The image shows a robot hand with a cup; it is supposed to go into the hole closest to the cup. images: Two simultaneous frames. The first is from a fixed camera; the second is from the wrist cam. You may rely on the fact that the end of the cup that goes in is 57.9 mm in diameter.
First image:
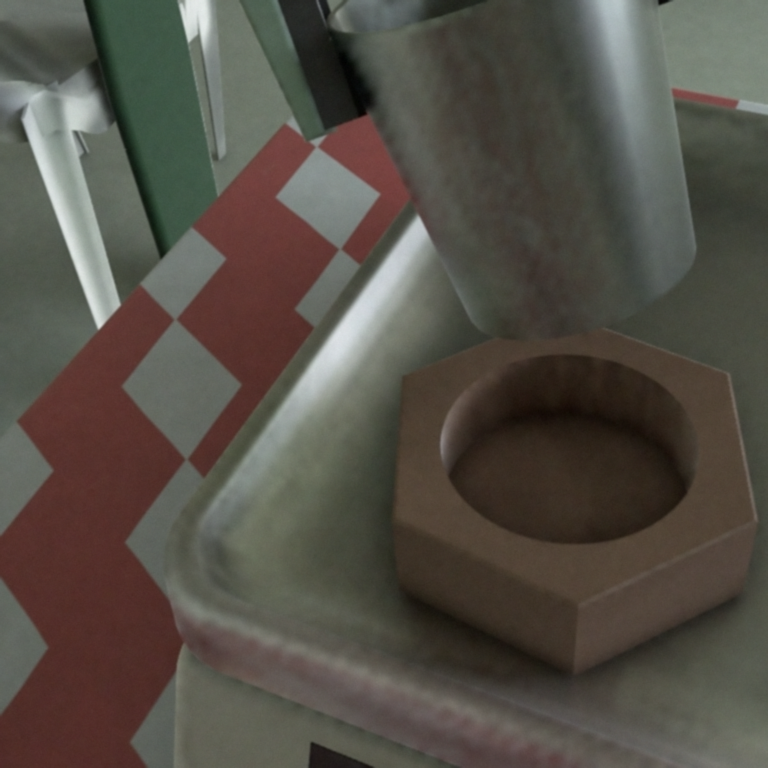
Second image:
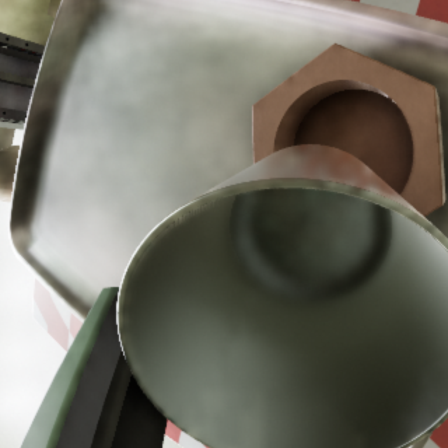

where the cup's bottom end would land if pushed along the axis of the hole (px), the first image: (574, 367)
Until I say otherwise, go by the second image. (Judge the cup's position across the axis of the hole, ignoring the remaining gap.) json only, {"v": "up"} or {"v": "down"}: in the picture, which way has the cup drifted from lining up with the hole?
{"v": "down"}
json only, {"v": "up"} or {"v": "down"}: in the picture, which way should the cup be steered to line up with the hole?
{"v": "up"}
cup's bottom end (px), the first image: (579, 277)
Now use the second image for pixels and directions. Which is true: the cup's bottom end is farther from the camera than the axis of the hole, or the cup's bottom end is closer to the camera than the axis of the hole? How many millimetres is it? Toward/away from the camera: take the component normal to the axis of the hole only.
4 mm farther
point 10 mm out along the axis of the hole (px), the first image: (569, 413)
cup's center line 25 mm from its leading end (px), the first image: (548, 181)
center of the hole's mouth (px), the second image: (339, 152)
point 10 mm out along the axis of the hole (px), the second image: (332, 151)
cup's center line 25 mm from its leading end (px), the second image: (308, 252)
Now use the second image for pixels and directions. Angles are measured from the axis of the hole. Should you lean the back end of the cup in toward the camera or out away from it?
away
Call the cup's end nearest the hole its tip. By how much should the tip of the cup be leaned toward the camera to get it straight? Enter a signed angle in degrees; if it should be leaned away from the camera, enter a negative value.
17.1°
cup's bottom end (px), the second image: (311, 222)
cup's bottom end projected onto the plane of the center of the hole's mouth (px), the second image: (336, 213)
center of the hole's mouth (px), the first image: (568, 442)
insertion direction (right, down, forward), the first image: [0.07, 0.71, 0.70]
